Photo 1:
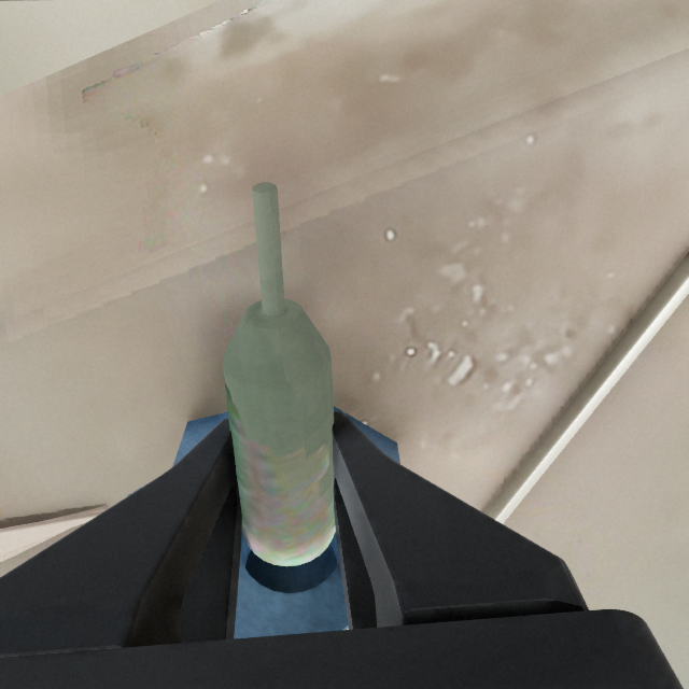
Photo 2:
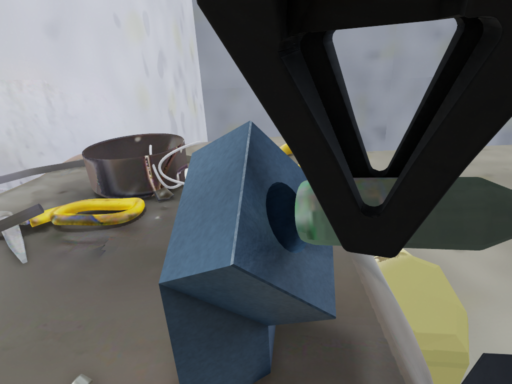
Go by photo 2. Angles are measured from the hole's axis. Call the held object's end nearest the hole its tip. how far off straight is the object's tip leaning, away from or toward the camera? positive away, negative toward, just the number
-10°
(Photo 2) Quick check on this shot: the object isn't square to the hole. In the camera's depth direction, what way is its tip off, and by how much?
Toward the camera, 10°
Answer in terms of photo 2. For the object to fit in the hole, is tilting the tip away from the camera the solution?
Yes
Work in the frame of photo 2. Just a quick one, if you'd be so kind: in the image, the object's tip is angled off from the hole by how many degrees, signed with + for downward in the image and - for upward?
-18°
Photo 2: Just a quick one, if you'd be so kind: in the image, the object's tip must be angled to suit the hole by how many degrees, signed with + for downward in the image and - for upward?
+18°
